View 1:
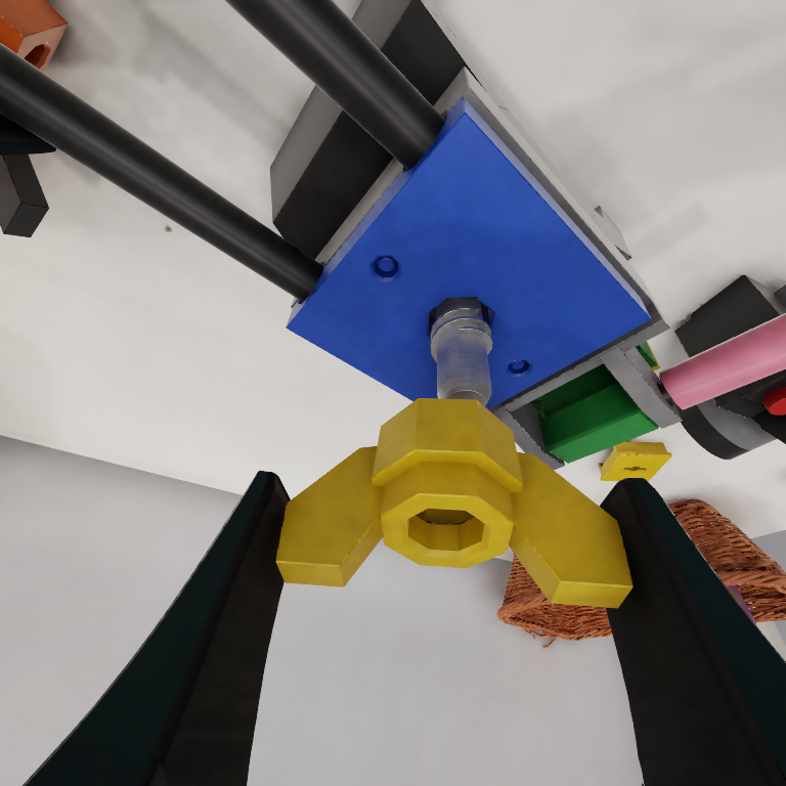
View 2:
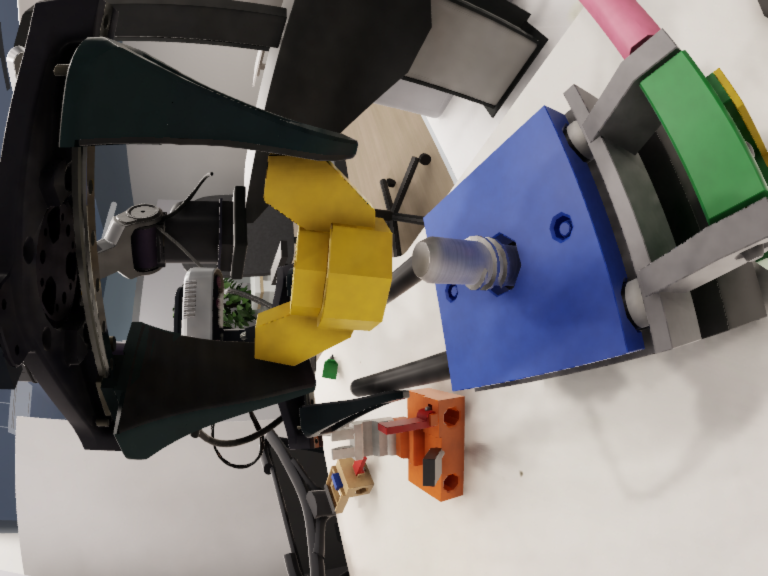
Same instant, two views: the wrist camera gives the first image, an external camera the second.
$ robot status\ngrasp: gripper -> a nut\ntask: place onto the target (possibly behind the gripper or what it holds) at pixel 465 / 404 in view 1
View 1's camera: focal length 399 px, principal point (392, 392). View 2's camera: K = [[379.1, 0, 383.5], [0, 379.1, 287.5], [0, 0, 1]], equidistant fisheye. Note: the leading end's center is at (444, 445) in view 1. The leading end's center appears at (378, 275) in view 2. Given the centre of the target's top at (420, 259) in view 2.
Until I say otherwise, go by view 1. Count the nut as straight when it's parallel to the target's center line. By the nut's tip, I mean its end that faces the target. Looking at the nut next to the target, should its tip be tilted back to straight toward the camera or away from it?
Its tip should be tilted back toward the camera.
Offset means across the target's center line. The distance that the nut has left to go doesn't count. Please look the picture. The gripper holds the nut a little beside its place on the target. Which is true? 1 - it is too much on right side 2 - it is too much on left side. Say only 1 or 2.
2
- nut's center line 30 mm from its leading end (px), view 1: (445, 547)
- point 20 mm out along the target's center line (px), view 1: (469, 464)
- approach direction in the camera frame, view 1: [0.06, -0.77, 0.63]
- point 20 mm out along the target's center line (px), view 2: (364, 255)
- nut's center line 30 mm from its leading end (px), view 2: (284, 265)
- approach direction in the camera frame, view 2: [0.90, 0.02, 0.43]
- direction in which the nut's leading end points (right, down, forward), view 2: [0.96, 0.09, 0.25]
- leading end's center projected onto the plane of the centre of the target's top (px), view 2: (415, 276)
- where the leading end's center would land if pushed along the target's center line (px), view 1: (443, 404)
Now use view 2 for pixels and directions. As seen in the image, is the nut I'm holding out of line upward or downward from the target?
downward
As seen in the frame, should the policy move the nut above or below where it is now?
Above
